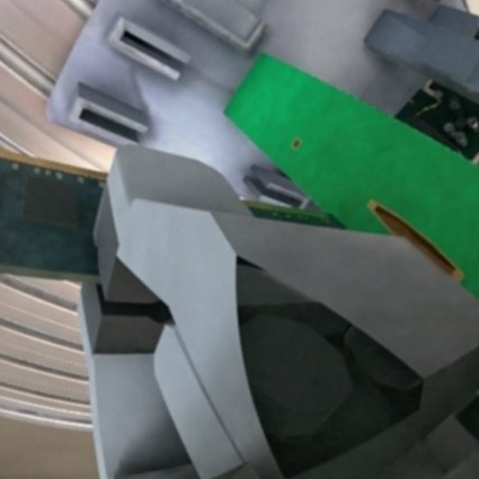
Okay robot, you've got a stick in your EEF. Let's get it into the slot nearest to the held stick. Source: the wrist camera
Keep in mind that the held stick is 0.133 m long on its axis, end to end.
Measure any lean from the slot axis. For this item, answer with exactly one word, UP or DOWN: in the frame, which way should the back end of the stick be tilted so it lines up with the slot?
UP

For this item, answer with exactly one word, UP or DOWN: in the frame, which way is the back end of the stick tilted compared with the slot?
DOWN

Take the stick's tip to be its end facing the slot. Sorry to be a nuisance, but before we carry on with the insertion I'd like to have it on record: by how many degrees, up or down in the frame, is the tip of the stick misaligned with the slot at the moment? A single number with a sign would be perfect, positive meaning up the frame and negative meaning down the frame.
+8°

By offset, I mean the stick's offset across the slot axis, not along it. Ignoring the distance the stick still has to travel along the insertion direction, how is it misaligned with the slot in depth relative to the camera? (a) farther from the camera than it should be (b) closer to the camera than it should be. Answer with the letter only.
a

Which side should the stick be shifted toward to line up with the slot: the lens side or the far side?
the lens side

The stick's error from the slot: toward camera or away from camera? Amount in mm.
Away from camera, 13 mm.

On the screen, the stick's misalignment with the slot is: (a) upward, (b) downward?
(b) downward

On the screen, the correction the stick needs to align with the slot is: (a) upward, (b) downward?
(a) upward
